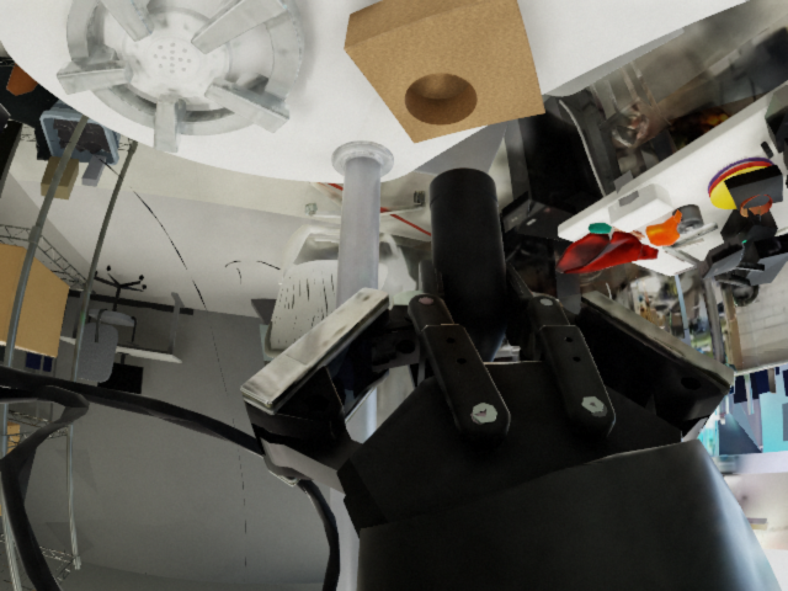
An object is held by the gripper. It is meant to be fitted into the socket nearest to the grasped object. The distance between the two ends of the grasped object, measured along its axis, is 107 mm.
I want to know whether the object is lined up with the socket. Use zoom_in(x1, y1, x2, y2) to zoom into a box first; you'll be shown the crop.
zoom_in(260, 0, 680, 420)
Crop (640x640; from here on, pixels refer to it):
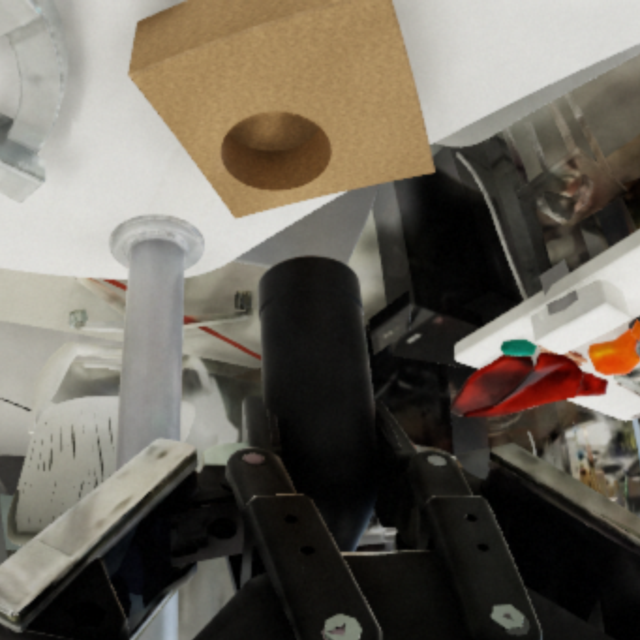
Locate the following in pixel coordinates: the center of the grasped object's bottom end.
[308, 282]
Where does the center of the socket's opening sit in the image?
[276, 153]
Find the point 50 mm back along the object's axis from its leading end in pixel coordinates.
[320, 435]
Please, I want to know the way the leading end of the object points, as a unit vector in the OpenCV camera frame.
[0.00, -0.96, 0.29]
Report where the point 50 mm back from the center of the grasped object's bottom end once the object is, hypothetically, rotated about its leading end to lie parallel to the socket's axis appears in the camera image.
[319, 435]
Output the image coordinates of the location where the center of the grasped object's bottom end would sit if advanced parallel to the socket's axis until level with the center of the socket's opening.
[299, 200]
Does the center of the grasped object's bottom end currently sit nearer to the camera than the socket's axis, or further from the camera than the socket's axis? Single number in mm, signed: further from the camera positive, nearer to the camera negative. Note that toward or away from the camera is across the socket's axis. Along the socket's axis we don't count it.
+23.5
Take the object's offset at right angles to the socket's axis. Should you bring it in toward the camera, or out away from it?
In toward the camera
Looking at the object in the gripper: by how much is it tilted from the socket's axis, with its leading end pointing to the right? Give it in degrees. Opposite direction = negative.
0
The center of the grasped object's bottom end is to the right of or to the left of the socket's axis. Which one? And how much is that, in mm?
right, 6.0 mm
